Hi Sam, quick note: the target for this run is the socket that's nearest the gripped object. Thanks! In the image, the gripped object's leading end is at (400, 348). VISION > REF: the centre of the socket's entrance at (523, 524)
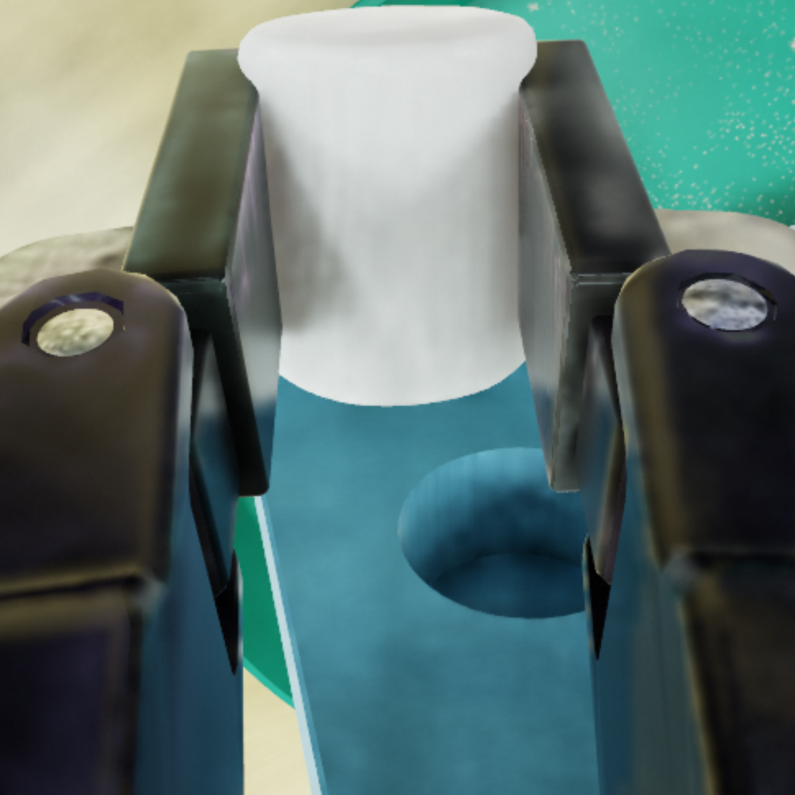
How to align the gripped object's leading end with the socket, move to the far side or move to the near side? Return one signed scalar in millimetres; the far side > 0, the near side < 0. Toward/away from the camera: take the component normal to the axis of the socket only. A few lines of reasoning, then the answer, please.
Leading end at (400, 348), socket at (523, 524)
Gap along the axis ≈ 31.1 mm
Pushed straight in, it lands at (411, 572)
Its miss has a component of 48.6 px to the near side
Scale that way ≈ 5.68 px/mm
Offset = 48.6 / 5.68 = 8.6 mm
Answer: 8.6
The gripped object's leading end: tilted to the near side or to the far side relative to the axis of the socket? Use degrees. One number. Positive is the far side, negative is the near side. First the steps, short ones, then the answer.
Leading end at (400, 348)
30 mm back along its center line: (387, 50)
If it were straight, that would be at (386, 57)
The difference has a component of 8.7 px to the far side
At about 3.09 px/mm, that's 8.7 / 3.09 = 2.8 mm
Its rear end leans asin(2.8 / 30) = 5° that way, so its leading end points to the near side
Answer: -5
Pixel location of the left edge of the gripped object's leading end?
(268, 349)
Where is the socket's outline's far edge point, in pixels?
(517, 447)
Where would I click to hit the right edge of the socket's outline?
(651, 524)
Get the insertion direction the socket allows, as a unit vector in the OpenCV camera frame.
[0.04, 0.86, 0.50]
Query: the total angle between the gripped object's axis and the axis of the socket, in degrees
5°
